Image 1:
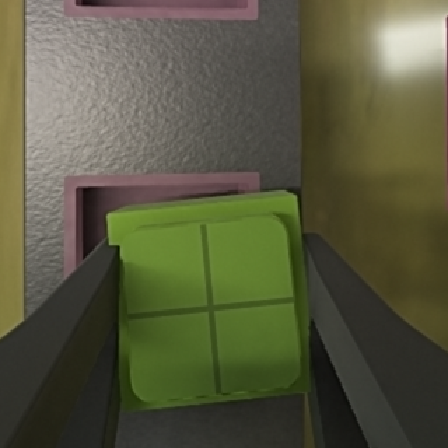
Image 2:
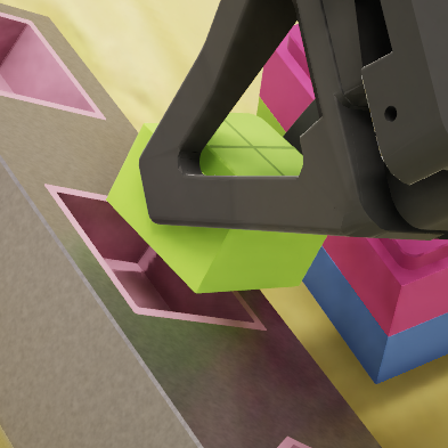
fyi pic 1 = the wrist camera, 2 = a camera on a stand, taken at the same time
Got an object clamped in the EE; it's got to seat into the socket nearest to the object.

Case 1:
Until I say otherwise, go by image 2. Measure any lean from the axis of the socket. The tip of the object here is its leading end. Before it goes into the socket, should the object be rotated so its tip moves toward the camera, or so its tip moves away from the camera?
It should be rotated so its tip moves toward the camera.

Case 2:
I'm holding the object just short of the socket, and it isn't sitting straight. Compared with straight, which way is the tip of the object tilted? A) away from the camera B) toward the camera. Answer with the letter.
A

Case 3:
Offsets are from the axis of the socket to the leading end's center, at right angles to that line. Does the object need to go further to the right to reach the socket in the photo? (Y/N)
N

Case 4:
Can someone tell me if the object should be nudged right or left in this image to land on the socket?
It should be nudged left.

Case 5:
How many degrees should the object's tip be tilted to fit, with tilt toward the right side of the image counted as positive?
-7°

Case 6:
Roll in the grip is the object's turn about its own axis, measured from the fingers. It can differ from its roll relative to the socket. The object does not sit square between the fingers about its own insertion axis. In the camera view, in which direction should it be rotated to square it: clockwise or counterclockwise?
Clockwise

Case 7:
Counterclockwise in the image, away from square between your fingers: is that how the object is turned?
Yes

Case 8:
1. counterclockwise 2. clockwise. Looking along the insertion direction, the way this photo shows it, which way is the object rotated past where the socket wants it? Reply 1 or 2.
1

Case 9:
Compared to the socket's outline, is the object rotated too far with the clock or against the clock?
against

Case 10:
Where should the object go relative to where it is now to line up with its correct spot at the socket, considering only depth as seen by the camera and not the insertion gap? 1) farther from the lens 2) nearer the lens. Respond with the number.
2

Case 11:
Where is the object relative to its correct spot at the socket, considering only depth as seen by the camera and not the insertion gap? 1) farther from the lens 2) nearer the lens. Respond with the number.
1
